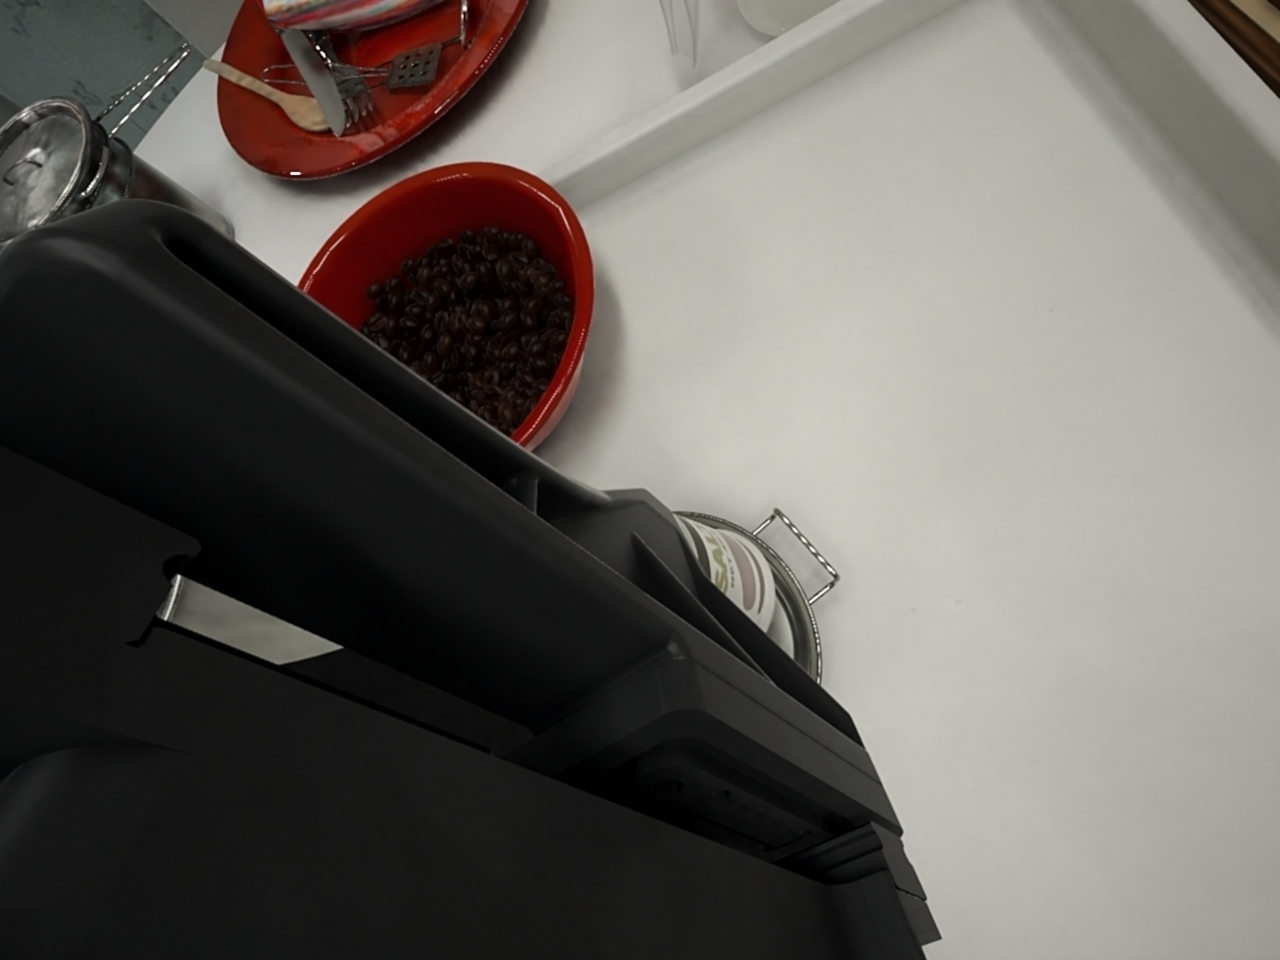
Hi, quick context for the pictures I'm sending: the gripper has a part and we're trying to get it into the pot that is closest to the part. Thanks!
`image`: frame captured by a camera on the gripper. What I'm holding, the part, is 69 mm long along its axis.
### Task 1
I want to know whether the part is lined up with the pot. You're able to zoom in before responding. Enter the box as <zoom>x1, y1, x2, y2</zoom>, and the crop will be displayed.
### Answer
<zoom>260, 220, 1000, 960</zoom>
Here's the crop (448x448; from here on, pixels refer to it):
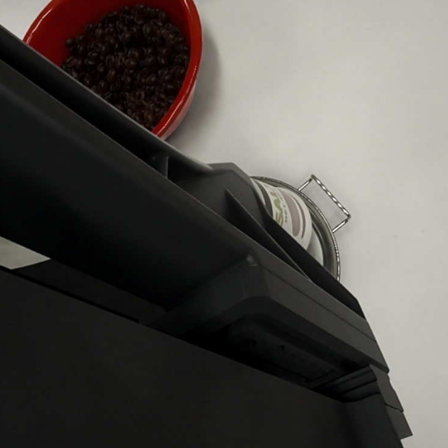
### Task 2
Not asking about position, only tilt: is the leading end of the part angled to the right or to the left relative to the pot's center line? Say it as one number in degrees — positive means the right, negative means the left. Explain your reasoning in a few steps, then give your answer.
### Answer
Leading end at (273, 227)
10 mm back along its center line: (264, 225)
If it were straight, that would be at (269, 227)
The difference has a component of 4.9 px to the left
At about 1.86 px/mm, that's 4.9 / 1.86 = 2.6 mm
Its rear end leans asin(2.6 / 10) = 15° that way, so its leading end points to the right
Answer: 15
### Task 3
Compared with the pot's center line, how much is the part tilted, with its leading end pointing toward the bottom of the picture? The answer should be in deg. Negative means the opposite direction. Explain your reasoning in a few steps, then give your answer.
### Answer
Leading end at (273, 227)
10 mm back along its center line: (264, 225)
If it were straight, that would be at (269, 227)
The difference has a component of 1.9 px toward the top of the picture
At about 1.93 px/mm, that's 1.9 / 1.93 = 1.0 mm
Its rear end leans asin(1.0 / 10) = 6° that way, so its leading end points toward the bottom of the picture
Answer: 6
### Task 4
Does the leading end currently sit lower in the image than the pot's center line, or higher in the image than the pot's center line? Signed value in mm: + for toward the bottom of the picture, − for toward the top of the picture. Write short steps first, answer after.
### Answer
Leading end at (273, 227), pot at (249, 261)
Gap along the axis ≈ 7.5 mm
Pushed straight in, it lands at (275, 228)
Its miss has a component of 32.9 px toward the top of the picture
Scale that way ≈ 1.8 px/mm
Offset = 32.9 / 1.8 = 18.3 mm
Answer: -18.3
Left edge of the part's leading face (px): (238, 229)
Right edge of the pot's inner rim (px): (337, 262)
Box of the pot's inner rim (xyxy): [174, 179, 336, 353]
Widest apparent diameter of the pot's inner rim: 176 px
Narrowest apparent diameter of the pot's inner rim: 160 px
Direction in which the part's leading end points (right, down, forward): [0.55, 0.29, 0.79]
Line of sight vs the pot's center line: 15 degrees
